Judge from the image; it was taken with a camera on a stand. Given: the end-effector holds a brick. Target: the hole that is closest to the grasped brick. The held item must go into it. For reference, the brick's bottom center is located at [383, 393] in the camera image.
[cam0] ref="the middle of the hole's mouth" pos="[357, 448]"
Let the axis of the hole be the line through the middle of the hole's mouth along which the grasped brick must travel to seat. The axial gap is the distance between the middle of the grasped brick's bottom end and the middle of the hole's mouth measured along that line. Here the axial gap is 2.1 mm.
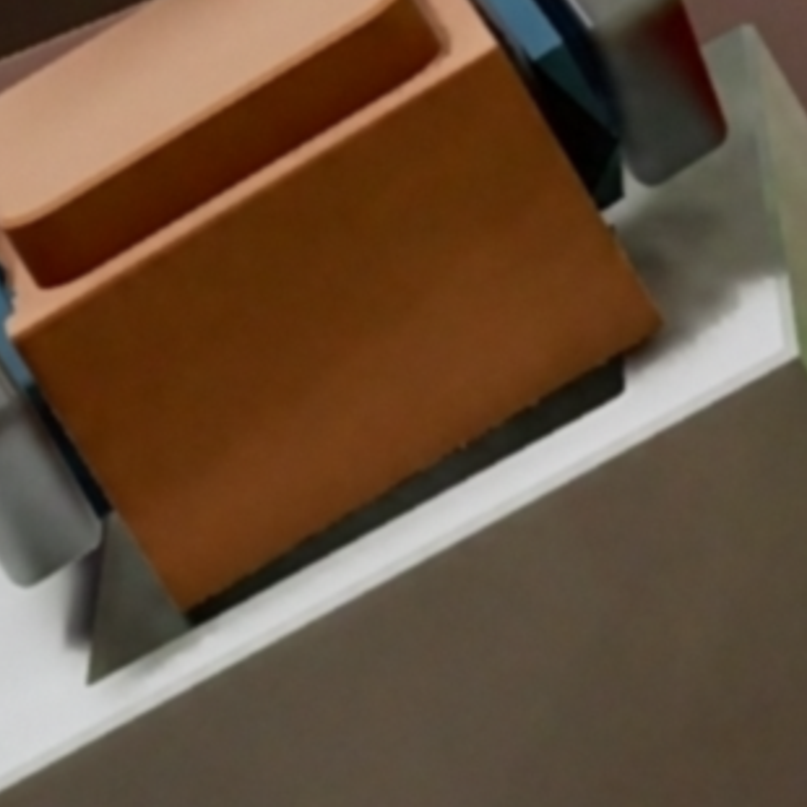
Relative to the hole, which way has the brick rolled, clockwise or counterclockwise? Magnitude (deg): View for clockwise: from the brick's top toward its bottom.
counterclockwise, 8°
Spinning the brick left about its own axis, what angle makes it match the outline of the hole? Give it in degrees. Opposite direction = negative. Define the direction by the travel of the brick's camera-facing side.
8
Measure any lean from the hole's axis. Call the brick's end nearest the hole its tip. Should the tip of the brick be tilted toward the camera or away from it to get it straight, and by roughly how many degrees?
Toward the camera, 4°
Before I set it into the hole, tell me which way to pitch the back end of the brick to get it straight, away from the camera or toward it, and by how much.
Away from the camera by 4°
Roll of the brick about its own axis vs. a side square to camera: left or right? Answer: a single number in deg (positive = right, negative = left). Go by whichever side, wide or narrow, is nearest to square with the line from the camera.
-1
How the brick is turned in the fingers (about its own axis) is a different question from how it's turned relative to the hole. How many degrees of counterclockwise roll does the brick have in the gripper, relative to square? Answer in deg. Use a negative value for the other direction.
-5
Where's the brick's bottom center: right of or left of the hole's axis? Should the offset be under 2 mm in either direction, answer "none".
right
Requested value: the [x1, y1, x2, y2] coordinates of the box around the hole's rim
[85, 221, 625, 688]
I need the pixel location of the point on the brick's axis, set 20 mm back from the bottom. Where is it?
[210, 109]
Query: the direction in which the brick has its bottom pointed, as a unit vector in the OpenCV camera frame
[0.52, 0.82, 0.26]
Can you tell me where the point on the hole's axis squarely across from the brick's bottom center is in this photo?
[339, 419]
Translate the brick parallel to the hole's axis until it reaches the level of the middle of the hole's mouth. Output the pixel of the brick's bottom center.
[401, 422]
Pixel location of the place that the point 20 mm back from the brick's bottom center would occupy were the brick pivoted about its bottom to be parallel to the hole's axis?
[207, 104]
